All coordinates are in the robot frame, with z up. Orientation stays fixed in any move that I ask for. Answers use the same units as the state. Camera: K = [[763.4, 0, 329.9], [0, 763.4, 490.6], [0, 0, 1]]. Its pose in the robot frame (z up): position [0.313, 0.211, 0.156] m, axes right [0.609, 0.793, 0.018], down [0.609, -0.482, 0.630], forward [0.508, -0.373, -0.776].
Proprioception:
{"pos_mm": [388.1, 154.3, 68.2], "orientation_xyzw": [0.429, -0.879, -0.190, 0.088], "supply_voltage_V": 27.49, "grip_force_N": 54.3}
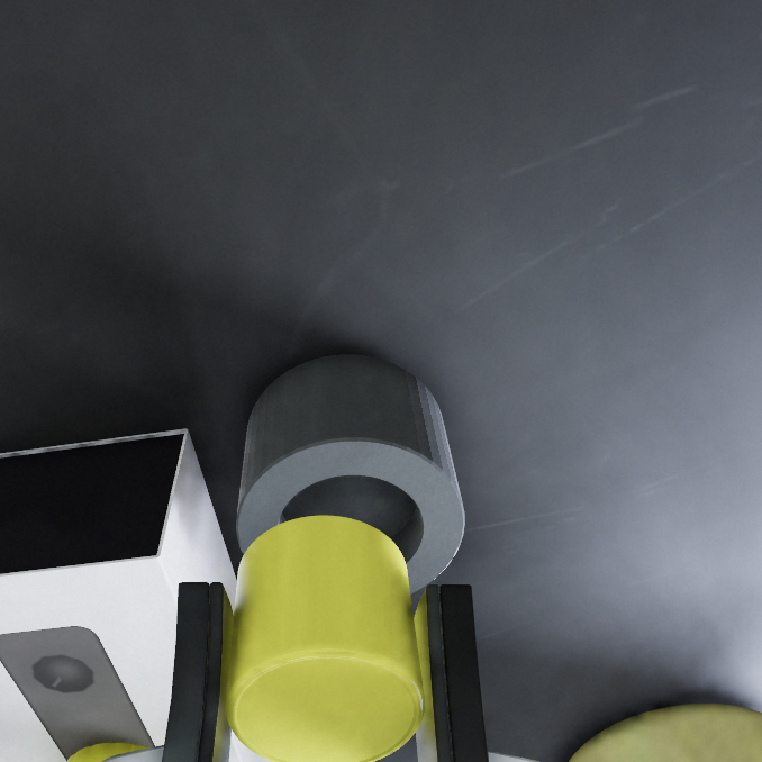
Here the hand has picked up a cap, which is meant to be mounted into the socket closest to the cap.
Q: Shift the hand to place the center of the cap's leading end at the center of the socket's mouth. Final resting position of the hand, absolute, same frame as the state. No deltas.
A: [401.7, 151.7, 42.1]
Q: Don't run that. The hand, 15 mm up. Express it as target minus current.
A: [0.0, 0.0, 15.0]
